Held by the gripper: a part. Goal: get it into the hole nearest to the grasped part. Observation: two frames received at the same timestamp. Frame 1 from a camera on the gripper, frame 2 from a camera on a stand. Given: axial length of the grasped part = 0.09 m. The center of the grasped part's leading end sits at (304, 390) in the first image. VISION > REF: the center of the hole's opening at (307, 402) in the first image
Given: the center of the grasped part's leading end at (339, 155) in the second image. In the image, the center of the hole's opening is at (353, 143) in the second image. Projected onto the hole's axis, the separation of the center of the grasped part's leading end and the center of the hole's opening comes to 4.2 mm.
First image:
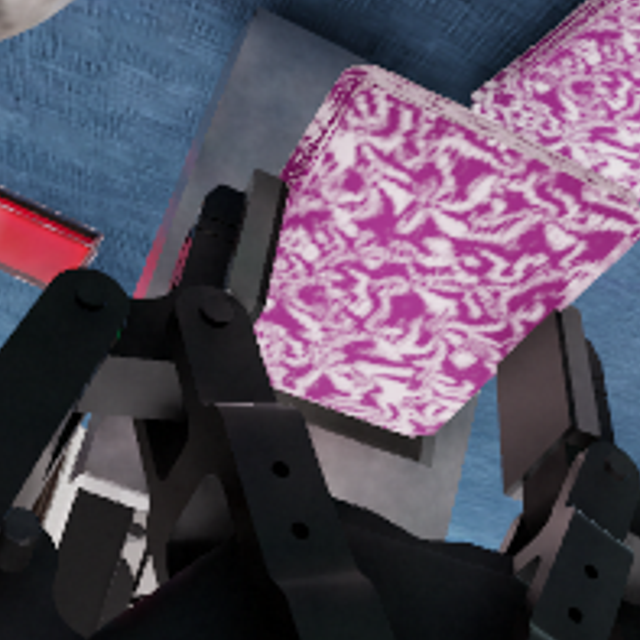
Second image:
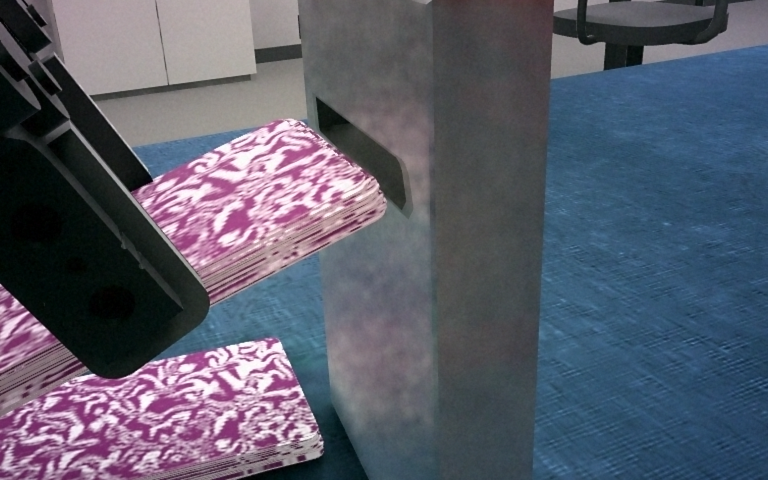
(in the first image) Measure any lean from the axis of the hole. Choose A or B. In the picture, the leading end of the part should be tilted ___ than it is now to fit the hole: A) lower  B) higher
B
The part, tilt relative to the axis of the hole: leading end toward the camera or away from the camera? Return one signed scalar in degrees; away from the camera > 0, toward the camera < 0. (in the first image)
-10
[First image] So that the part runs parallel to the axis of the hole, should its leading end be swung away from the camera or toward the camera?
away
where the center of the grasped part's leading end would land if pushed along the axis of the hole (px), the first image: (297, 394)
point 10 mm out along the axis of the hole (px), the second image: (309, 150)
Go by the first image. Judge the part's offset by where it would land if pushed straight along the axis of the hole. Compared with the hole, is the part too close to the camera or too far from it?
Too close
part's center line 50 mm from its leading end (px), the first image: (405, 269)
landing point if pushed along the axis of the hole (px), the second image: (358, 152)
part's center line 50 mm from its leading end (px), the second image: (119, 264)
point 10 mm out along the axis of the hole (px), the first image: (324, 395)
